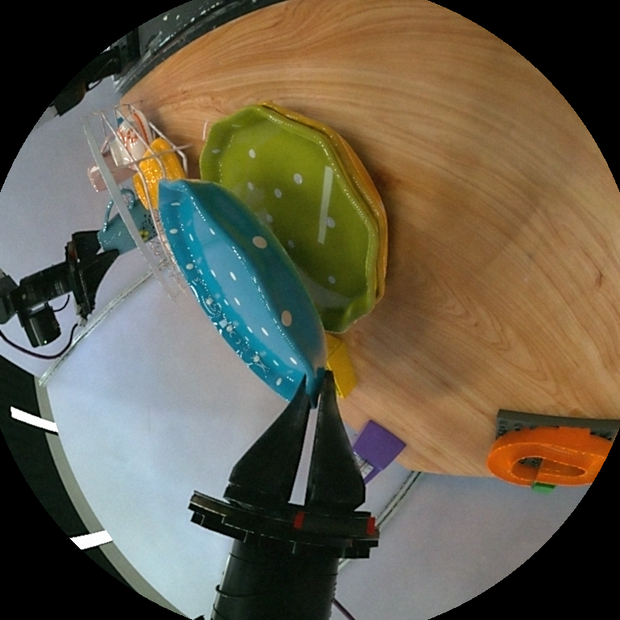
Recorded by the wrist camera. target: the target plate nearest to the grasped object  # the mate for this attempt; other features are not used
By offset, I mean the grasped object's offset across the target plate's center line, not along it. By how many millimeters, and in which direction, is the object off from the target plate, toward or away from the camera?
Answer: 11.9 mm away from the camera
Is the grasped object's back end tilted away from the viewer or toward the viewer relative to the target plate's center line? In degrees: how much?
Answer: 0°
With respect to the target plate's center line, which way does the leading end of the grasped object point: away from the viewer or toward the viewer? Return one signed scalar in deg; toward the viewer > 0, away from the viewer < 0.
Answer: 0
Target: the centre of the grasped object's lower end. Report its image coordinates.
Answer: (243, 288)
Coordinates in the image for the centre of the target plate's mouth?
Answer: (263, 236)
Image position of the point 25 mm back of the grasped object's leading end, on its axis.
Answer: (217, 306)
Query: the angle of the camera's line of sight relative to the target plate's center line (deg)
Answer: 63°
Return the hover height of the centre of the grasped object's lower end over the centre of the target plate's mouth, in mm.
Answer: 33.4 mm
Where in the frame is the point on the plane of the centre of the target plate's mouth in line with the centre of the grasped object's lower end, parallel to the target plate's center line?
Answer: (274, 265)
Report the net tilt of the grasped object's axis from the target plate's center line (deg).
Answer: 3°
